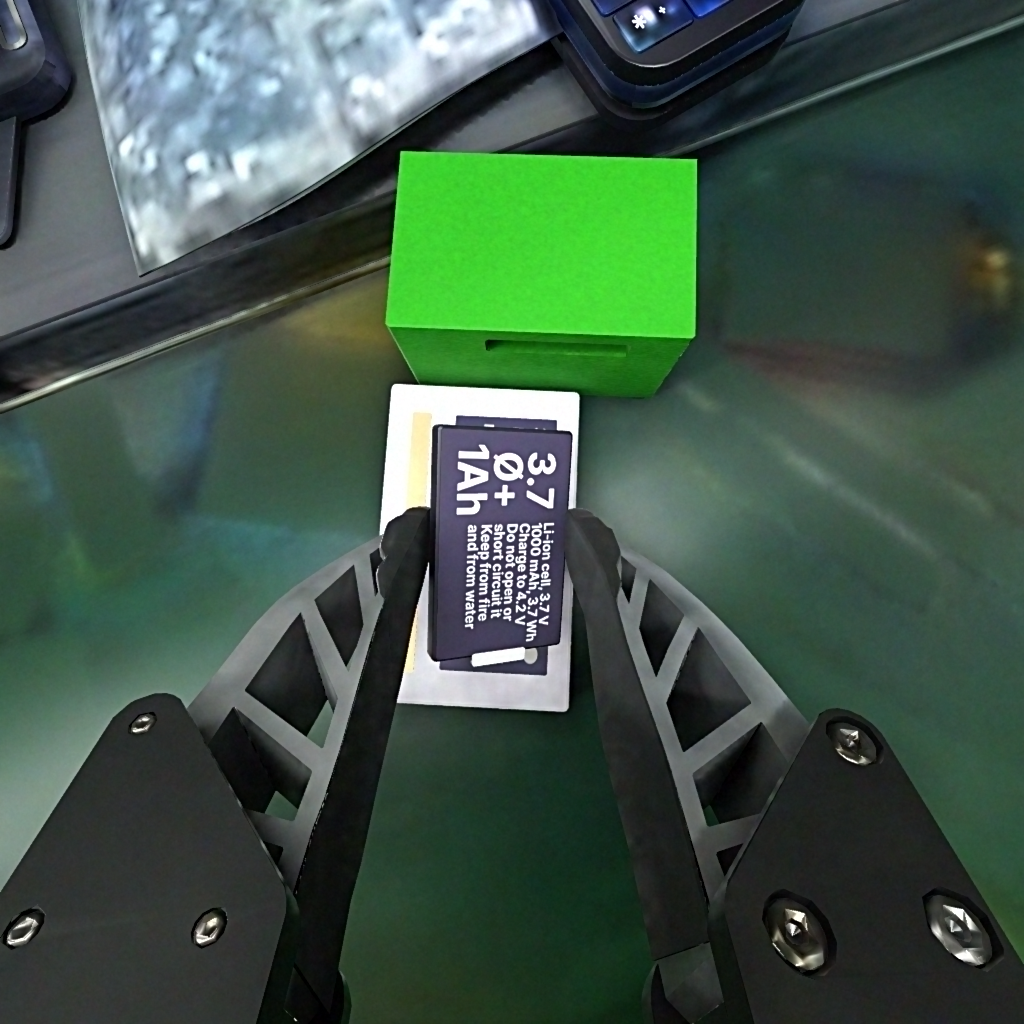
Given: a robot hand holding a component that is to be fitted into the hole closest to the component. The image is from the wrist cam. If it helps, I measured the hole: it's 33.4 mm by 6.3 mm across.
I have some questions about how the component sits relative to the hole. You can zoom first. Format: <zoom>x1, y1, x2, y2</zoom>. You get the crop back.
<zoom>180, 220, 780, 820</zoom>
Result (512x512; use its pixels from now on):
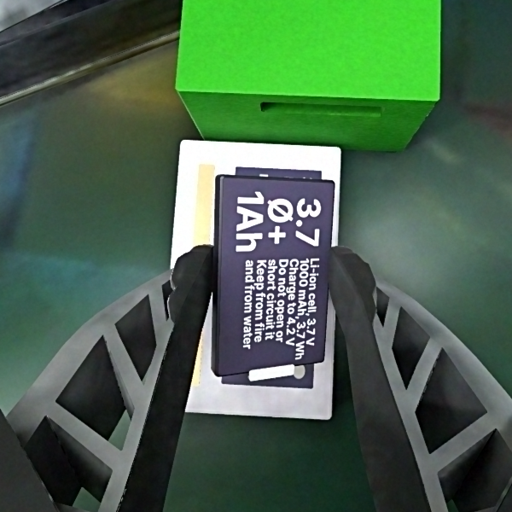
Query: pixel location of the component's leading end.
[277, 177]
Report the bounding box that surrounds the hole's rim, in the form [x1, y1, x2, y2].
[259, 101, 385, 116]
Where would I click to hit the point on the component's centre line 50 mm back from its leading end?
[270, 361]
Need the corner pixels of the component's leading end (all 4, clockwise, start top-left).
[214, 173], [220, 173], [337, 180], [327, 179]
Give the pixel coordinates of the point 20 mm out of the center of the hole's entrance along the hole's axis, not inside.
[318, 180]
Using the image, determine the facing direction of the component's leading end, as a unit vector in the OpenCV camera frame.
[0.04, -0.99, -0.15]
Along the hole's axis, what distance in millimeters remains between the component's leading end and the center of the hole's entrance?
21 mm
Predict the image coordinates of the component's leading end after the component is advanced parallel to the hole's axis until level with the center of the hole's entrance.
[282, 101]
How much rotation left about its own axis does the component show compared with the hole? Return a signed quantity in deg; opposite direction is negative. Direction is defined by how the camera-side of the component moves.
-26
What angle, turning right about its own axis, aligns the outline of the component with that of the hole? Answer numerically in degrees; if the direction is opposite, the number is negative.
-26
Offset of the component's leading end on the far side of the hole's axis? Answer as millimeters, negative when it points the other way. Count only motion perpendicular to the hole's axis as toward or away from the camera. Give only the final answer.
-4
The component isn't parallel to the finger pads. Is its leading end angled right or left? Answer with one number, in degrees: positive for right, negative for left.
0
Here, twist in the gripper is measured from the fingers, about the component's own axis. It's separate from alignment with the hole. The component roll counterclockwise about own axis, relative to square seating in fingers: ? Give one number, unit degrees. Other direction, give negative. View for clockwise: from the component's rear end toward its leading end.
-23
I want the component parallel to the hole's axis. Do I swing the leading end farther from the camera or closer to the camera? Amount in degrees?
Farther, 15 deg
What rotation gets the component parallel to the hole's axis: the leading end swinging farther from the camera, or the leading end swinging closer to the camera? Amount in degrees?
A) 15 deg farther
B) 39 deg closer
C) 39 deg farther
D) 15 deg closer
A
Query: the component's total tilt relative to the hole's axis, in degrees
15 deg
